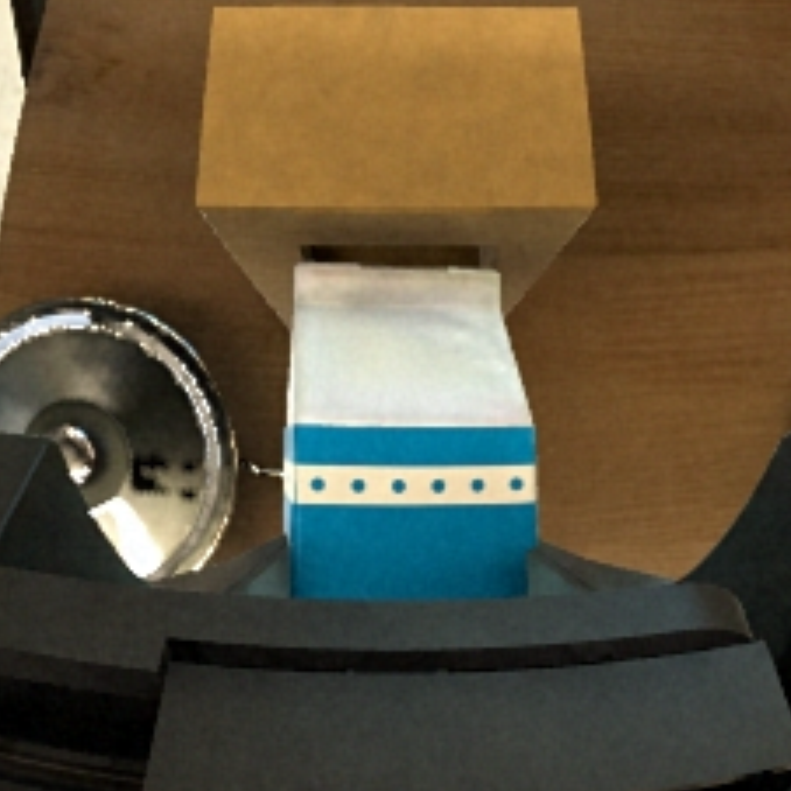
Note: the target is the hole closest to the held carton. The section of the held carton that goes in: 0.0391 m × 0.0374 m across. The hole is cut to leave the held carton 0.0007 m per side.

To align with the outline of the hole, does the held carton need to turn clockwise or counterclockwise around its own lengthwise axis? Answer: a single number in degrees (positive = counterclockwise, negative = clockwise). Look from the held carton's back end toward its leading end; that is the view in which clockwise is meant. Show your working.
Across its leading end, its midline runs from [297, 262] to [496, 267]
Matched to the hole, that would run from [297, 264] to [498, 265]
So it's rolled about 7° clockwise
Answer: +7

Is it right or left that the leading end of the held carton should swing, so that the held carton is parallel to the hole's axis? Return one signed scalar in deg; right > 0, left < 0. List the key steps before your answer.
Leading end at [398, 265]
50 mm back along its center line: [399, 536]
If it were straight, that would be at [400, 536]
The difference has a component of 1.3 px left
At about 5.71 px/mm, that's 1.3 / 5.71 = 0.2 mm
Its back end leans asin(0.2 / 50) = 0° that way
Answer: 0

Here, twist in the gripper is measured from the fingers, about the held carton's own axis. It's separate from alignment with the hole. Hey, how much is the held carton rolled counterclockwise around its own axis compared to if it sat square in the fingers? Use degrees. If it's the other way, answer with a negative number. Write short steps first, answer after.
Across its leading end, its midline runs from [297, 262] to [496, 267]
Square in the fingers, that would run from [297, 264] to [498, 265]
So it's rolled about 8° clockwise
Answer: -8
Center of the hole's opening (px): [397, 266]
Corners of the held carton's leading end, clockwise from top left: [297, 260], [498, 266], [494, 269], [296, 263]

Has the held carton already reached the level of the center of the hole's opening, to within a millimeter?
No
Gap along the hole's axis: 5.2 mm
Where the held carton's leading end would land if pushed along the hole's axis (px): [398, 238]
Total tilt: 0°
